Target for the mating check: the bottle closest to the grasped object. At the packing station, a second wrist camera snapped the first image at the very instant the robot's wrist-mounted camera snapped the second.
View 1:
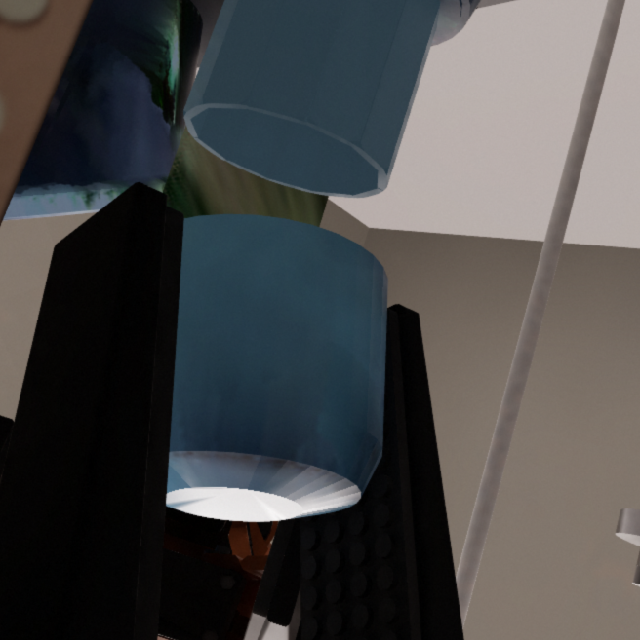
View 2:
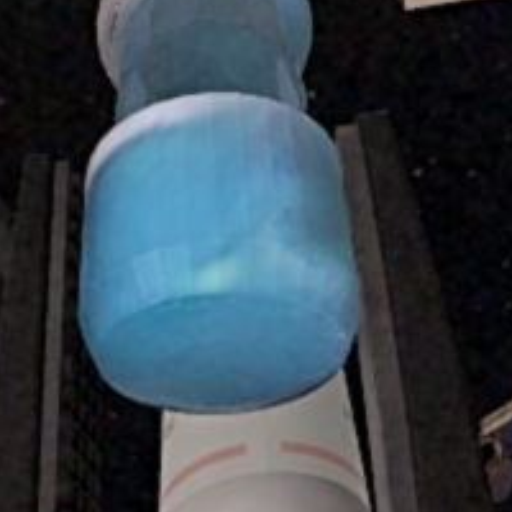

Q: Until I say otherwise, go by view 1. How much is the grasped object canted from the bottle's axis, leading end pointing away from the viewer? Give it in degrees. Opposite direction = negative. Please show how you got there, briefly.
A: If it were straight, the grasped object would be seen about 79° from end-on
It's seen about 65° from end-on
Its rear end leans 79 - 65 = 14° toward the viewer, so its leading end points away from the viewer
Answer: +14
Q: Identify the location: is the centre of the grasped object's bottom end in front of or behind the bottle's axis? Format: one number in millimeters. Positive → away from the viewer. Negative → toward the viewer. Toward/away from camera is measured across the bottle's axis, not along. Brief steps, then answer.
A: View 1: leading end at (254, 279), bottle at (284, 154)
View 2: leading end at (214, 184), bottle at (210, 111)
Let g be the gap along the axis, d the offset away from view 1's camera, and s the offset to the right in view 1
s ≈ 1.7 mm
In view 1 it looks 18.6 mm out along the axis: 0.95 g + 0.31 d = 18.6
In view 2 it looks 11.1 mm out along the axis: 0.44 g - 0.71 d + 0.55 s = 11.1
Solving: g = 20.2 mm, d = -1.8 mm
Answer: -1.8
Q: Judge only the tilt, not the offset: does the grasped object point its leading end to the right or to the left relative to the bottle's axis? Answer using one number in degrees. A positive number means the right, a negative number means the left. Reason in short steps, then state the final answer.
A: Leading end at (254, 279)
30 mm back along its center line: (234, 486)
If it were straight, that would be at (185, 482)
The difference has a component of 46.3 px to the right
At about 7.46 px/mm, that's 46.3 / 7.46 = 6.2 mm
Its rear end leans asin(6.2 / 30) = 12° that way, so its leading end points to the left
Answer: -12
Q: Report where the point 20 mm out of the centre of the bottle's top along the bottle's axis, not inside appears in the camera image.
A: (242, 277)
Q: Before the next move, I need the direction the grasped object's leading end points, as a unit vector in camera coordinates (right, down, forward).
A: [0.07, -0.87, 0.48]
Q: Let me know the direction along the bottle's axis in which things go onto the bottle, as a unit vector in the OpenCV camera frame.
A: [0.31, -0.92, 0.25]
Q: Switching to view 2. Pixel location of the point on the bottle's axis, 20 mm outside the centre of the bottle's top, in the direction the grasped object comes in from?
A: (214, 170)
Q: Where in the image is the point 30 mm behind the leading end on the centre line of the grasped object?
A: (222, 359)
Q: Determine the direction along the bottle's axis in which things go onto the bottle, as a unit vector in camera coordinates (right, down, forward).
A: [0.06, -0.41, 0.91]
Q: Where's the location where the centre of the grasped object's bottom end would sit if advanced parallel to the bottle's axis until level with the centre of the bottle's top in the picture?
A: (210, 124)
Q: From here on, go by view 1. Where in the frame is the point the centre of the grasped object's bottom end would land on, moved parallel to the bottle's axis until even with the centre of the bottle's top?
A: (296, 154)
